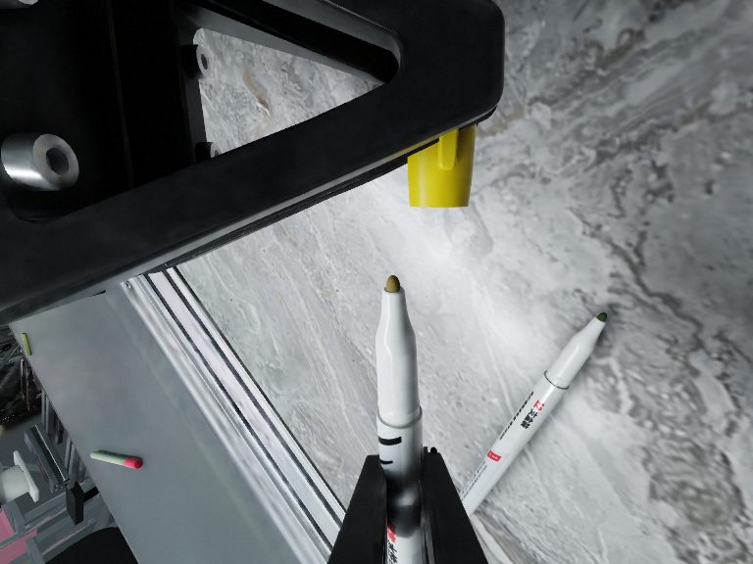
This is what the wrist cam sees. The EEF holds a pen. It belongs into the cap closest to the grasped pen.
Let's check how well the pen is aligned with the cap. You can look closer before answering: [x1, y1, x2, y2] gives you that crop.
[220, 160, 490, 430]
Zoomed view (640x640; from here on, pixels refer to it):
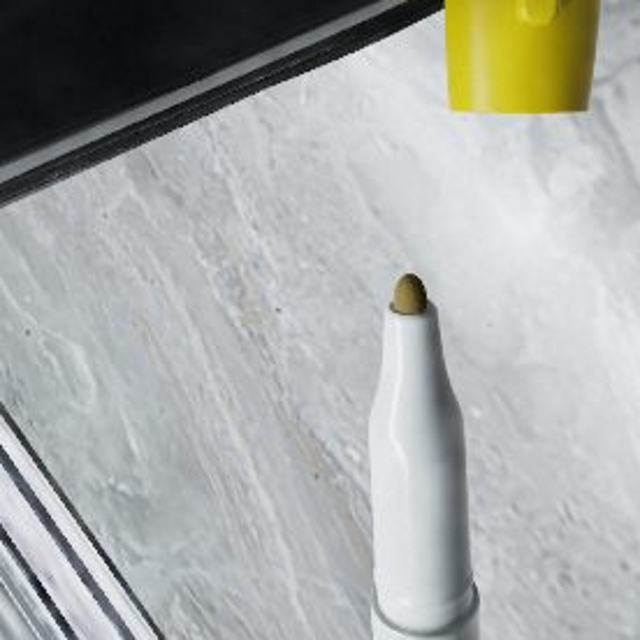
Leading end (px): [409, 274]
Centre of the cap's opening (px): [517, 110]
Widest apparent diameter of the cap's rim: 123 px
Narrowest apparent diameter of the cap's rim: 5 px
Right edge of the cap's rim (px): [579, 111]
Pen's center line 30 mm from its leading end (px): [423, 575]
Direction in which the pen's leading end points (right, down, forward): [-0.06, -0.90, -0.43]
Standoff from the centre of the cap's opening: 12 mm
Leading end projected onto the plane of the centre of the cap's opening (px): [410, 113]
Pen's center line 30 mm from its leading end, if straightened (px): [405, 623]
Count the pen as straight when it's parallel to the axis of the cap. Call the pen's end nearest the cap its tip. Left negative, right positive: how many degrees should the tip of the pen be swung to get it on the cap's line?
2°
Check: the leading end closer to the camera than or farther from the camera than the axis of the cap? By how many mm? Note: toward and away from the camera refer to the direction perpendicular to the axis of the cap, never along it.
Unclear from this view: somewhere between 13 mm closer and 1 mm closer. A closer look or another angle would help.
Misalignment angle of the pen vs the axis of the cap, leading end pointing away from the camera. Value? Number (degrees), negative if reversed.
-12
